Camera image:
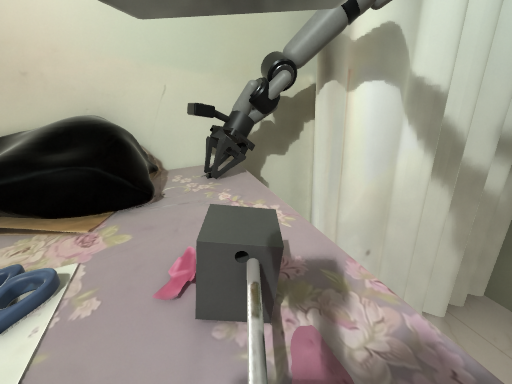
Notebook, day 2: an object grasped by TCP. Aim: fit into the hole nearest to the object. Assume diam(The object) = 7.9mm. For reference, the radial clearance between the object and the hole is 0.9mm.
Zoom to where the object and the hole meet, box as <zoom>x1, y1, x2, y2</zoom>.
<zoom>210, 210, 310, 310</zoom>
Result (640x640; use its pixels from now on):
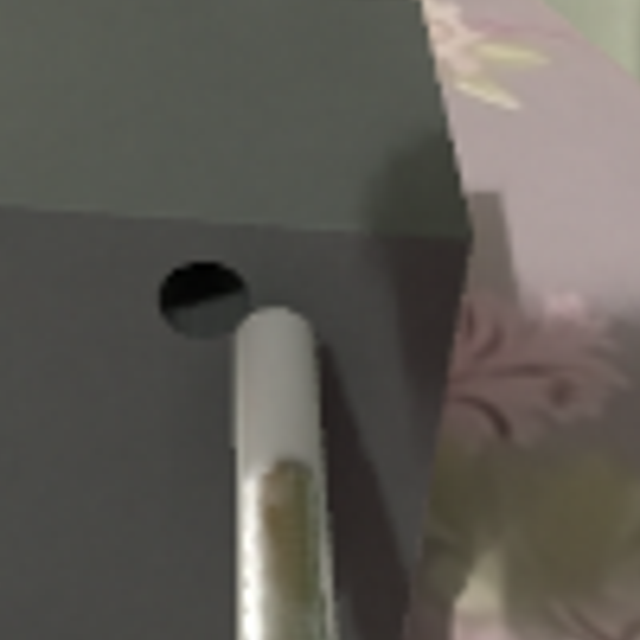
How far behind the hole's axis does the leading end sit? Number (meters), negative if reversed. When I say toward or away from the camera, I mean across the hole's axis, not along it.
0.0001
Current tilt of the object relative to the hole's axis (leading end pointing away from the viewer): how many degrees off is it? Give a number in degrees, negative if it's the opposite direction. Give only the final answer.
-4
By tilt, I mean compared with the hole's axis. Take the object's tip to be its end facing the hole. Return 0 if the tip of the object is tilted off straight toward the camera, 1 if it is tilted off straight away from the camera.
0
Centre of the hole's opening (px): (204,300)
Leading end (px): (274,338)
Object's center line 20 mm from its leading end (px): (280,494)
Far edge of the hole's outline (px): (203,339)
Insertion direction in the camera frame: [-0.02, -0.37, 0.93]
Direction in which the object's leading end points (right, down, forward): [-0.04, -0.43, 0.90]
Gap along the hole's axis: 0.0058 m
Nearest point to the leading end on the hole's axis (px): (202,336)
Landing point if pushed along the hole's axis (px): (274,302)
